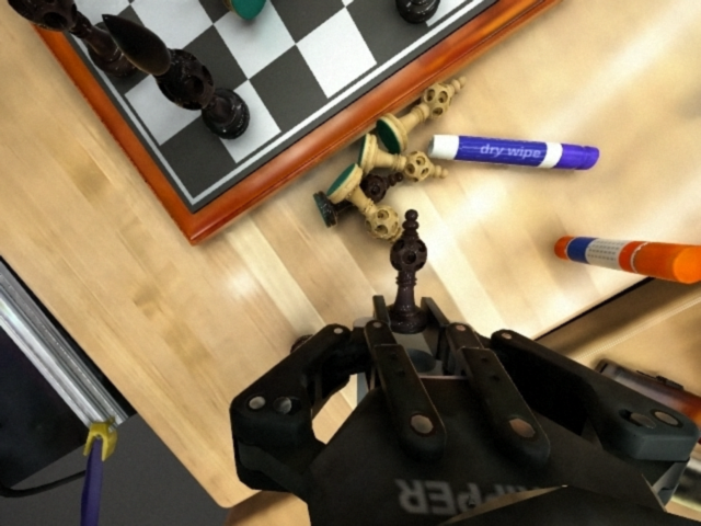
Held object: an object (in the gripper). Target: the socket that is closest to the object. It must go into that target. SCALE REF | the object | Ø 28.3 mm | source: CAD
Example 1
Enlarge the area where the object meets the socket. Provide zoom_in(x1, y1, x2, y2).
zoom_in(300, 170, 540, 410)
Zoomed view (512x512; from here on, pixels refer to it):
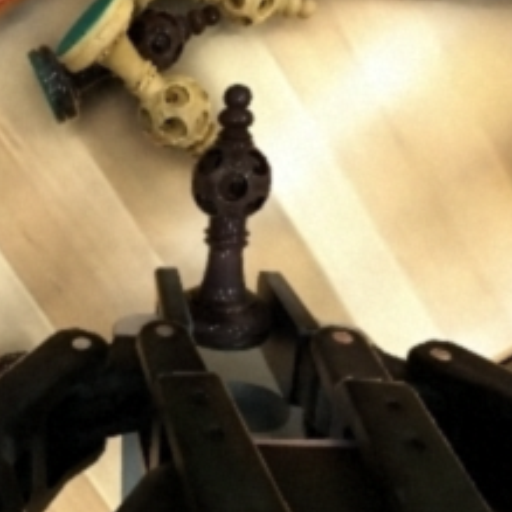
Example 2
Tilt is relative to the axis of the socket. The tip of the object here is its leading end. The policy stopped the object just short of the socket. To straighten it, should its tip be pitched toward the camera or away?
Its tip should be pitched toward the camera.
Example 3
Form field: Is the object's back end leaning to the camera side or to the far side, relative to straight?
The back end leans 3° to the camera side.
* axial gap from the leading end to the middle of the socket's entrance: 26.5 mm
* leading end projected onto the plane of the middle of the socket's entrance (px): (216, 413)
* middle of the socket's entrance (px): (240, 404)
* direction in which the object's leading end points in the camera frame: [-0.01, 0.98, 0.21]
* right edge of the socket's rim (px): (291, 411)
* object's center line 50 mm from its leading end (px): (230, 156)
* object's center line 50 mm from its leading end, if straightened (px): (227, 155)
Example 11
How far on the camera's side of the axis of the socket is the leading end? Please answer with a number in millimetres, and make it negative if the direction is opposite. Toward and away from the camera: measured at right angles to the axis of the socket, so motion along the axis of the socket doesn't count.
6.6
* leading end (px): (220, 328)
